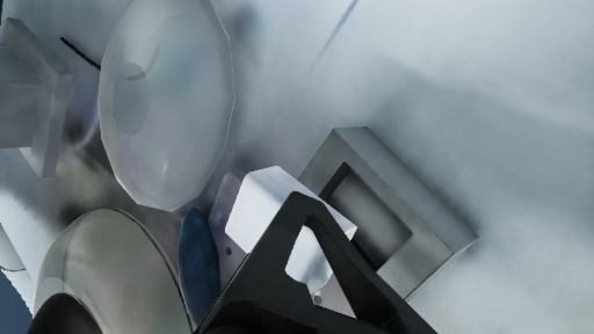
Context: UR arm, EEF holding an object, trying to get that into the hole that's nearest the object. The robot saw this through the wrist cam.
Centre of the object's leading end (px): [302, 222]
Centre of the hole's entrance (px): [356, 220]
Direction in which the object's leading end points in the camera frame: [0.60, -0.17, 0.78]
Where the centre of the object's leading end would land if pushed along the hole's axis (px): [336, 212]
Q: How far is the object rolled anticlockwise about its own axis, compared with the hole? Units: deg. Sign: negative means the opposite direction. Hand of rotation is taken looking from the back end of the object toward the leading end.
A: 9.8
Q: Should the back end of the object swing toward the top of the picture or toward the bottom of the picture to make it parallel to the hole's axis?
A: Up
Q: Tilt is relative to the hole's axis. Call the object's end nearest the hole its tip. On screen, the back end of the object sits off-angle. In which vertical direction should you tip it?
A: Up
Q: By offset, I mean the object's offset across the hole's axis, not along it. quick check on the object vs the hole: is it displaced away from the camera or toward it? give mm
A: away from the camera, 9.8 mm
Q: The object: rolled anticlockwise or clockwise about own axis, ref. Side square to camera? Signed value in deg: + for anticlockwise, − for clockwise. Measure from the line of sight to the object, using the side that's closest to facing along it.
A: 32.4
